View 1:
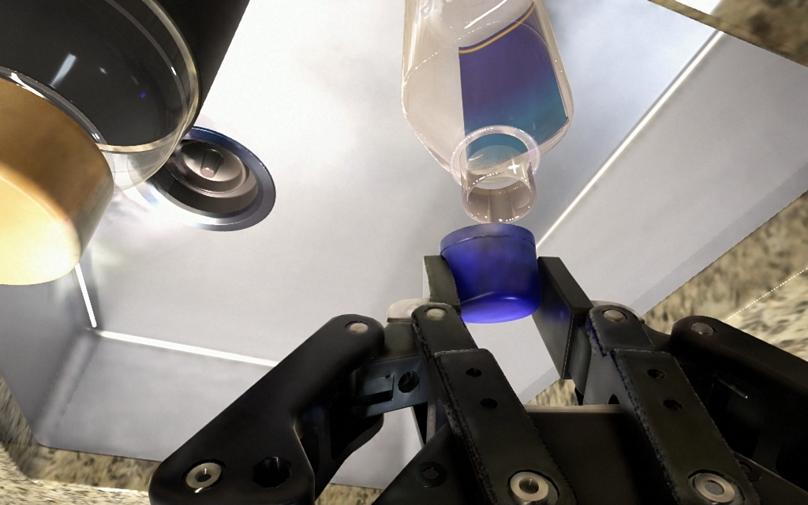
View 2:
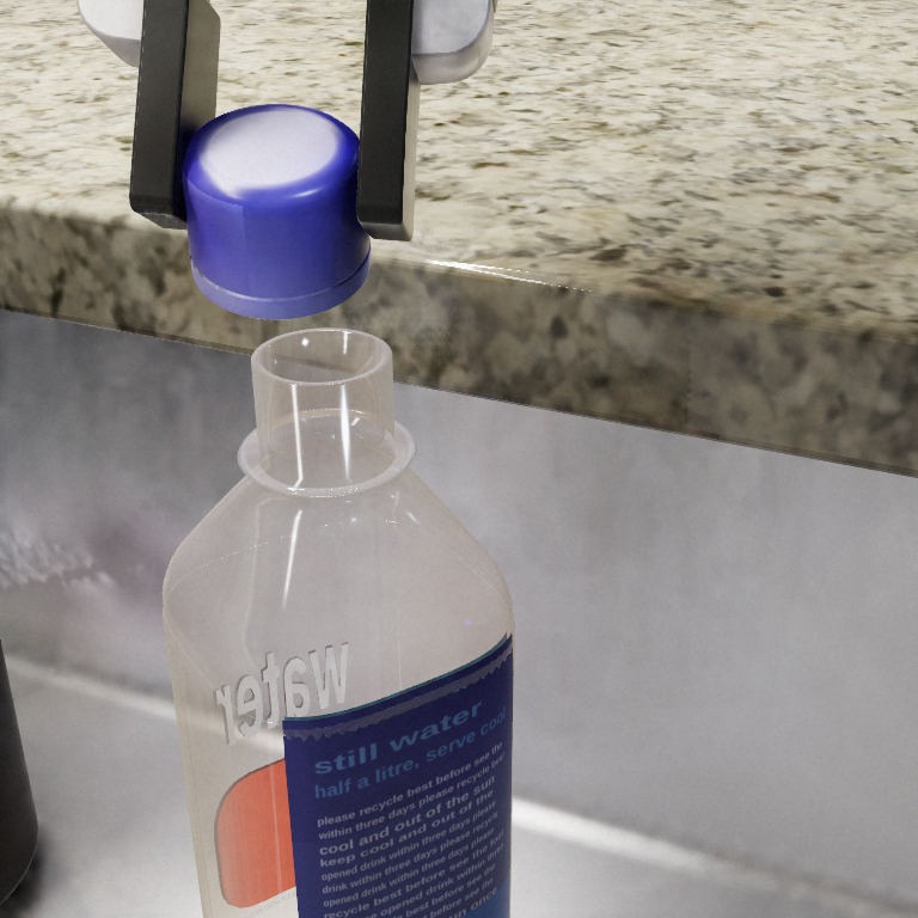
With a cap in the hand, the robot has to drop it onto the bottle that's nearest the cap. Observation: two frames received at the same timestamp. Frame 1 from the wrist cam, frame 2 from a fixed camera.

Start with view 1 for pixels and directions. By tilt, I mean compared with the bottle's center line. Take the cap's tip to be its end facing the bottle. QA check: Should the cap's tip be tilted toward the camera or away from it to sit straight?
The tip should be tilted 17° away from the camera.

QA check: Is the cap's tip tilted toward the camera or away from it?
The tip is tilted 17° toward the camera.

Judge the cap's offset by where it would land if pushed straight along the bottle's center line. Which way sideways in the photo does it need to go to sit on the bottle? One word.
right
